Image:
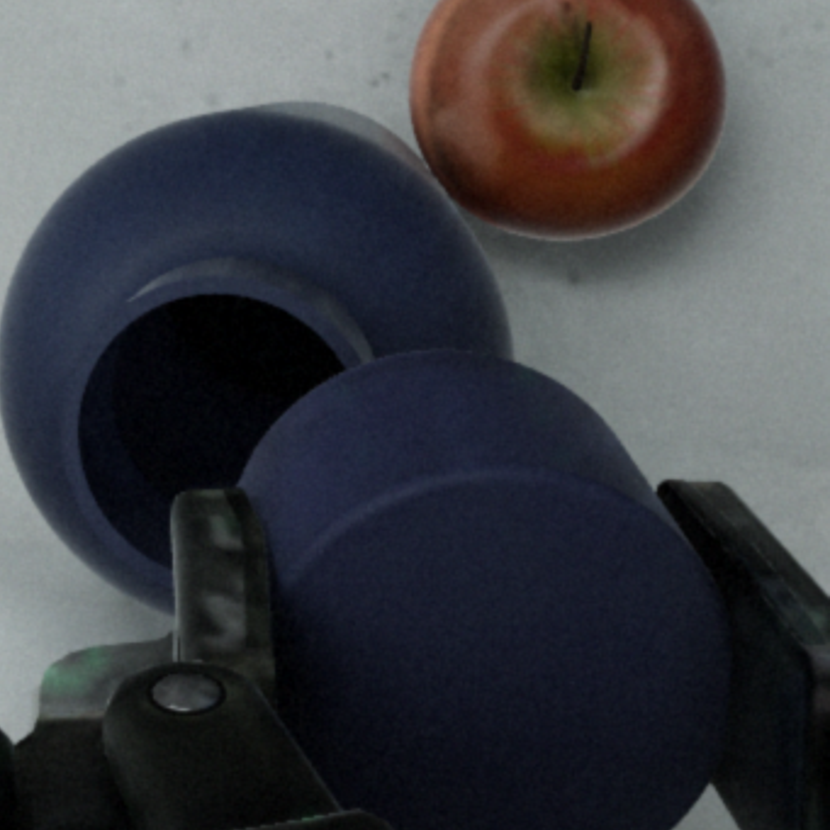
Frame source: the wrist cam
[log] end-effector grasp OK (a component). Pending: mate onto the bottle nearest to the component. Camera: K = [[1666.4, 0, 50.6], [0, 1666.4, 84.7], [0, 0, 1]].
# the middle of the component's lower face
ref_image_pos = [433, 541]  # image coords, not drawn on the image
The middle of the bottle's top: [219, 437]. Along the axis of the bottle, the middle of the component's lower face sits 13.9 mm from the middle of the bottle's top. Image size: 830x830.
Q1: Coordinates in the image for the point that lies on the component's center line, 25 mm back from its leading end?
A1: [486, 681]

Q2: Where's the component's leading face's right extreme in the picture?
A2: [644, 537]

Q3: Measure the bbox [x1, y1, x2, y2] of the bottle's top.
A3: [61, 276, 383, 598]

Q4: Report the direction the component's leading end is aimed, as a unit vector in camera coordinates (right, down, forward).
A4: [0.04, -0.22, 0.97]

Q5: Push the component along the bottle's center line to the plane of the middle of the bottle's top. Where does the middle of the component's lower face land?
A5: [428, 507]

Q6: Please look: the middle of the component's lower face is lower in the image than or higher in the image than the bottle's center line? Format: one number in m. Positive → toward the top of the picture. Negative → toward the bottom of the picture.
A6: -0.007

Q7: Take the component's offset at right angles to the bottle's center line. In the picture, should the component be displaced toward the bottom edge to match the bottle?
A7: No

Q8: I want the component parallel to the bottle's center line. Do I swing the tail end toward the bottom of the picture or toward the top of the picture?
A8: Up

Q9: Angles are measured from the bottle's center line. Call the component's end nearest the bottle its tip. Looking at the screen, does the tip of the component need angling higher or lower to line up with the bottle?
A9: Lower

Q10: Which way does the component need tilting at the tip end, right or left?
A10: Right

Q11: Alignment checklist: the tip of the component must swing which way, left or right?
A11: right
